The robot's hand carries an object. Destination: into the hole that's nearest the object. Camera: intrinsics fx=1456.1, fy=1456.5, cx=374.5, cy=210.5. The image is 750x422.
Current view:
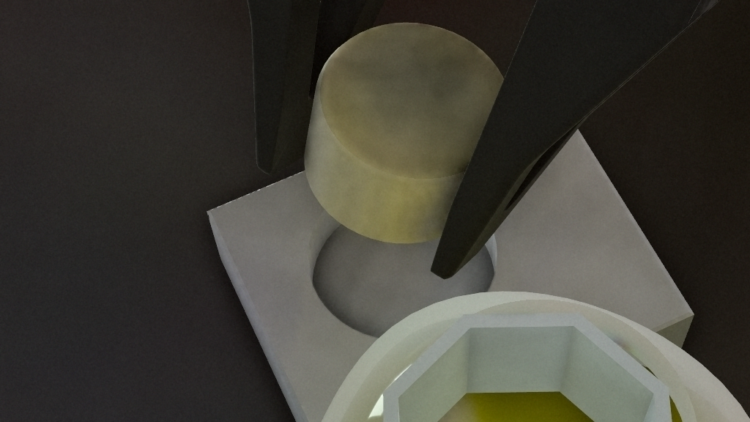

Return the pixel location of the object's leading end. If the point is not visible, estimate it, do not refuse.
[397, 162]
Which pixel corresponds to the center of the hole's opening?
[402, 253]
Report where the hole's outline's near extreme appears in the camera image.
[406, 341]
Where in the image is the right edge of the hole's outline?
[497, 249]
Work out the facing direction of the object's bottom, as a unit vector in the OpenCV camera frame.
[-0.13, 0.51, 0.85]
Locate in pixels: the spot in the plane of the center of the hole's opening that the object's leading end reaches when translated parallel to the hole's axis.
[402, 252]
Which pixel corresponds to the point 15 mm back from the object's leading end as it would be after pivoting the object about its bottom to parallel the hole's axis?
[395, 119]
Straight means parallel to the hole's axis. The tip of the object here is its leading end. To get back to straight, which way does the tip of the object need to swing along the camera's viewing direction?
Away from the camera
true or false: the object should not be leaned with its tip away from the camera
false
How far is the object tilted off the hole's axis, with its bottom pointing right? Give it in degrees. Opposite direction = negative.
-10
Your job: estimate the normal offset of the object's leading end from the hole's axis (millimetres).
0
